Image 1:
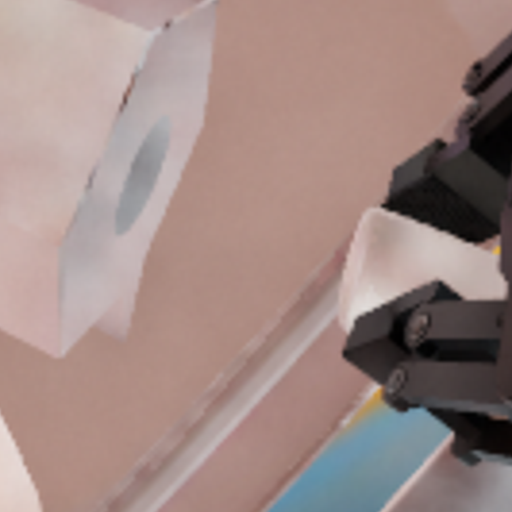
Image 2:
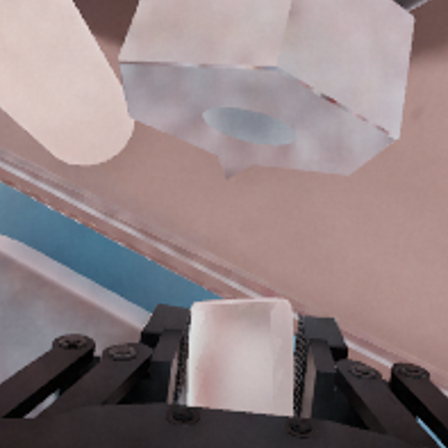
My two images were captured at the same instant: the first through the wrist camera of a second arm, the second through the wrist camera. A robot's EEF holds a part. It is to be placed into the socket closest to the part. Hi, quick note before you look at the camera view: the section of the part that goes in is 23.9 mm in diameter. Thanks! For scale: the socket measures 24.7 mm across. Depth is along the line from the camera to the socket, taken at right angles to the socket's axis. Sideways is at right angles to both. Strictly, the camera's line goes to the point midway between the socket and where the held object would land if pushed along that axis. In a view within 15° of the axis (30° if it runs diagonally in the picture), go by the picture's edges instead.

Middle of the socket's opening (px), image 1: (143, 176)
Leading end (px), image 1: (354, 266)
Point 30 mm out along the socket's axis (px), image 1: (293, 254)
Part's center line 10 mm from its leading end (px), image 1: (404, 286)
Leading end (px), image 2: (240, 301)
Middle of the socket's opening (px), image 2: (249, 127)
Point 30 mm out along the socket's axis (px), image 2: (219, 245)
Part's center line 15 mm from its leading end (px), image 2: (241, 372)
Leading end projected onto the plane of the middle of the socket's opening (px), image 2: (276, 141)
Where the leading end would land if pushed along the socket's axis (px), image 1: (160, 162)

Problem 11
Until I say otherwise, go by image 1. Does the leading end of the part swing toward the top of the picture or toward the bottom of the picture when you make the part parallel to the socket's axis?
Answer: Up

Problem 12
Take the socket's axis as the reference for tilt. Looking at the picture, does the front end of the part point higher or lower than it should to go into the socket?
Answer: lower

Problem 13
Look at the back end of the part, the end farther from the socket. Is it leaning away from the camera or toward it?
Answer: Away

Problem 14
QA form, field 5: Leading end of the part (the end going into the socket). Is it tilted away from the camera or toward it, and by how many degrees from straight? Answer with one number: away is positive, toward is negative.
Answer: -11°

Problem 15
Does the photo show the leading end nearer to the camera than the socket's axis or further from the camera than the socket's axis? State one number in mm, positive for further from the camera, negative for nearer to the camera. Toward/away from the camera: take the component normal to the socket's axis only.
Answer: 9.0

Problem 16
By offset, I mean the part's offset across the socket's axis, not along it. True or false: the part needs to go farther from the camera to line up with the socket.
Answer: False

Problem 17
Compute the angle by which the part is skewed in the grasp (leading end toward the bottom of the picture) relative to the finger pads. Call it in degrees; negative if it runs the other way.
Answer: 7

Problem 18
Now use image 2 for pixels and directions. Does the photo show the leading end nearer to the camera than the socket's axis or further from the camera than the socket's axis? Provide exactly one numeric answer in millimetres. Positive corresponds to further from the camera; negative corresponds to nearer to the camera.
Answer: 5.8

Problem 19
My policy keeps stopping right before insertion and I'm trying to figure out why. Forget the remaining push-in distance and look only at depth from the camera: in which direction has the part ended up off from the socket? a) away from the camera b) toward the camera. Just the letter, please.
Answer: a
